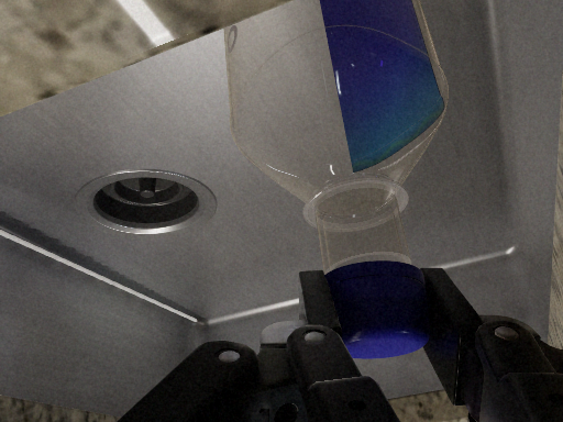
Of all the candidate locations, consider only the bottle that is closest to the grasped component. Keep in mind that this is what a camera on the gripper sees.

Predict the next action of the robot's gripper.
Swing the grasped component's rear end 4° to the right, pivoting on its leading end. Move the grasped component 1.8 mm toward the viewer. Then push it straight on.
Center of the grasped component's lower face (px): (370, 280)
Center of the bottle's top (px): (367, 270)
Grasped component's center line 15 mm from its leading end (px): (376, 331)
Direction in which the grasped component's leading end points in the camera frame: [-0.03, -0.89, 0.46]
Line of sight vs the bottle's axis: 69°
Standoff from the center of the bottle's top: 2.5 mm
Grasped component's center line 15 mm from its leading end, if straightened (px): (380, 330)
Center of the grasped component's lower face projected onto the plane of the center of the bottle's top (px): (369, 272)
